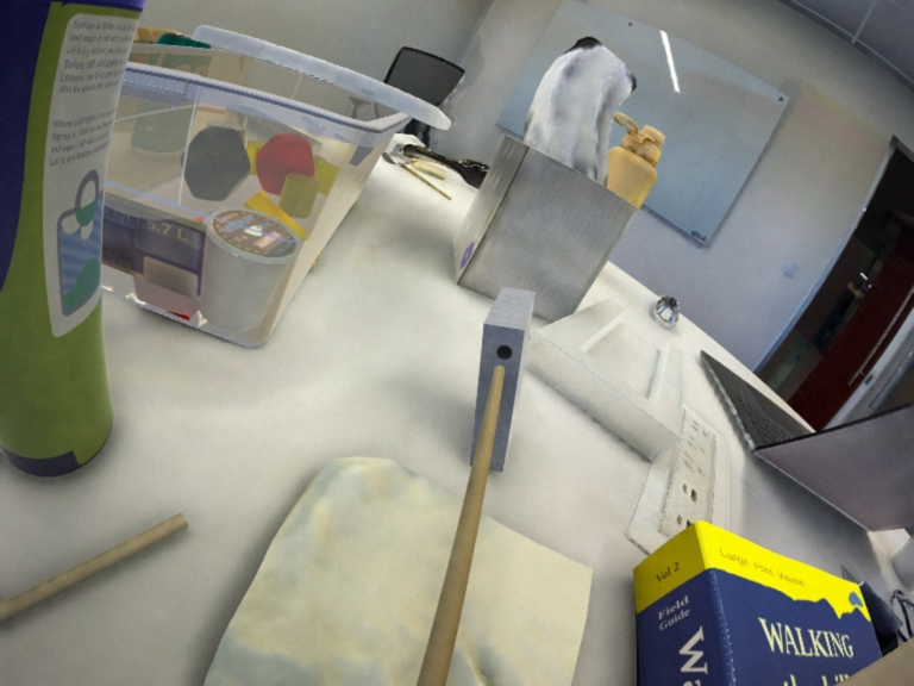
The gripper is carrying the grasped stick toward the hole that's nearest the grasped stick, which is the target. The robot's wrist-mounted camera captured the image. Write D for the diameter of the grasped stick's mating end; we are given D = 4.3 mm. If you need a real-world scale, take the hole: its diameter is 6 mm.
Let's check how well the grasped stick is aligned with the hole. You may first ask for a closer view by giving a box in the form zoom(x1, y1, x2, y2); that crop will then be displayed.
zoom(450, 320, 570, 440)
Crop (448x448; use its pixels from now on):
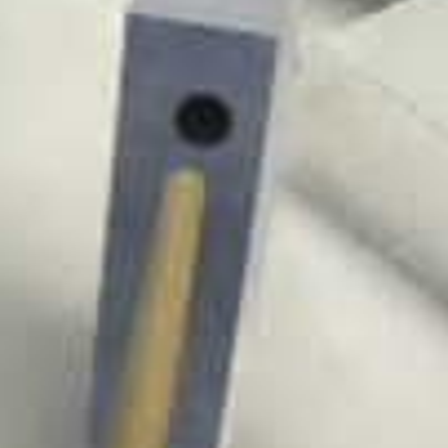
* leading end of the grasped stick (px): [185, 183]
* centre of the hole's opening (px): [203, 120]
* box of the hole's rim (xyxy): [173, 93, 232, 147]
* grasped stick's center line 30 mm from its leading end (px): [145, 395]
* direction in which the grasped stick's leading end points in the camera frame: [0.19, -0.51, 0.84]
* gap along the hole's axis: 10.4 mm
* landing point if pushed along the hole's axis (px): [202, 135]
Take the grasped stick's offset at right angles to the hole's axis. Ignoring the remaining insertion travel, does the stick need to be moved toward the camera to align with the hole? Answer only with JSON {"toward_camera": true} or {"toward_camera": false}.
{"toward_camera": true}
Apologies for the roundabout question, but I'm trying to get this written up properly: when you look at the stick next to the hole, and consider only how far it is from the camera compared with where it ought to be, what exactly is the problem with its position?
It's too far from the camera
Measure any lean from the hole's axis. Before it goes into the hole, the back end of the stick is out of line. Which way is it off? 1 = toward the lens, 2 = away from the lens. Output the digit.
2
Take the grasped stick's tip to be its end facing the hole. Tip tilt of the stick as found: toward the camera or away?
As found, the tip is tilted 5.1° toward the camera.
